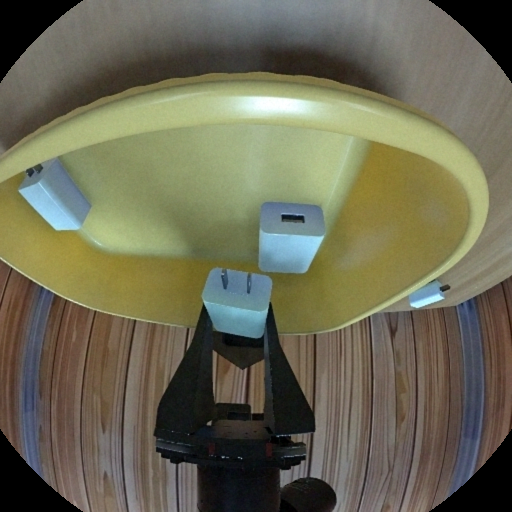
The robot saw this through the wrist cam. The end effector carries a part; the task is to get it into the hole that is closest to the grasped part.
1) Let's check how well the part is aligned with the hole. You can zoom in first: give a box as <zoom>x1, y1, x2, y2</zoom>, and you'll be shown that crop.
<zoom>160, 220, 300, 360</zoom>
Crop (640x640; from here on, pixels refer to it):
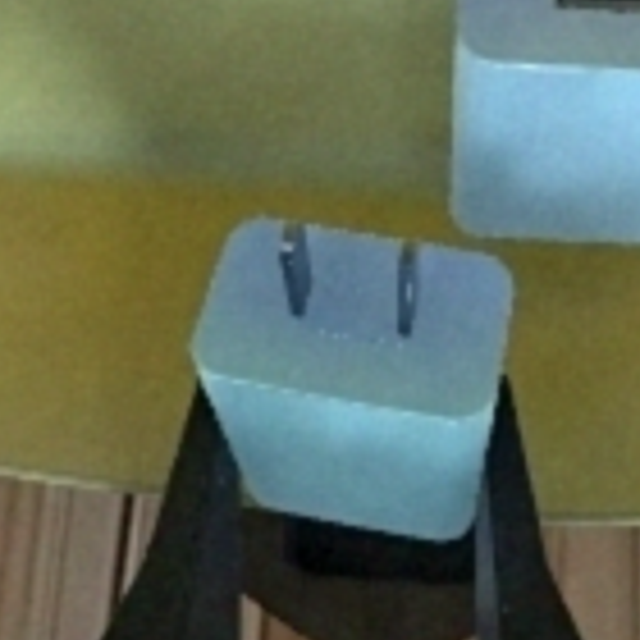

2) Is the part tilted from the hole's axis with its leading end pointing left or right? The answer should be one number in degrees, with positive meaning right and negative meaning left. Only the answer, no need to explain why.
-1

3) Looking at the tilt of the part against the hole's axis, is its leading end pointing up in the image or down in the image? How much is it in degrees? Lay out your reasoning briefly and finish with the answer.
Leading end at [368, 459]
50 mm back along its center line: [352, 303]
If it were straight, that would be at [338, 375]
The difference has a component of 75.1 px up in the image
At about 8.44 px/mm, that's 75.1 / 8.44 = 8.9 mm
Its tail end leans asin(8.9 / 50) = 10° that way, so its leading end points down in the image
Answer: 10° down

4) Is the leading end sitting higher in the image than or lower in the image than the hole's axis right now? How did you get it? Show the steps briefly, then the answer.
Leading end at [368, 459], hole at [387, 510]
Gap along the axis ≈ 44.7 mm
Pushed straight in, it lands at [382, 499]
Its miss has a component of 10.9 px up in the image
Scale that way ≈ 4.8 px/mm
Offset = 10.9 / 4.8 = 2.3 mm
Answer: higher

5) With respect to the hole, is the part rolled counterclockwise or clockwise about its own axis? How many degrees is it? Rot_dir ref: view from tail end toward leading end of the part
7° clockwise

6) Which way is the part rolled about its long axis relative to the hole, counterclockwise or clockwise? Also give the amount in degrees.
7° clockwise

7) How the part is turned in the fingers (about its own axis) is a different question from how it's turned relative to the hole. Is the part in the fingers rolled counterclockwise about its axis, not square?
no

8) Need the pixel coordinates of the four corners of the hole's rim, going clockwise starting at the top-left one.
[292, 435], [493, 447], [487, 585], [279, 572]

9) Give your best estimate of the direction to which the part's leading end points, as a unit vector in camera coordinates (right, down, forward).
[-0.03, 0.62, 0.78]
